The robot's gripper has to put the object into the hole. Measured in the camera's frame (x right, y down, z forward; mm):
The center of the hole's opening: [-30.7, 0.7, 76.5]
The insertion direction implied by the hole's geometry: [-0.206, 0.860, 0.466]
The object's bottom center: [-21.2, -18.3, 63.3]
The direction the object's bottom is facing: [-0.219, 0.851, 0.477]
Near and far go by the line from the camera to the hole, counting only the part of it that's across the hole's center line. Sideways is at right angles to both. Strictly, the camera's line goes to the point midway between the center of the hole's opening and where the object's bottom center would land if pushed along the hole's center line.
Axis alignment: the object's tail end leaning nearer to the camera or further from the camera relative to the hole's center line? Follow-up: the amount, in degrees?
1° nearer
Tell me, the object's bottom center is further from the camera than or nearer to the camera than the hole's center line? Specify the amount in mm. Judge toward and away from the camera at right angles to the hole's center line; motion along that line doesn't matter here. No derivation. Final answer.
3.8 mm nearer
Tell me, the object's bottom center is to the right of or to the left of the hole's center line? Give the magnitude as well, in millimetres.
3.6 mm right
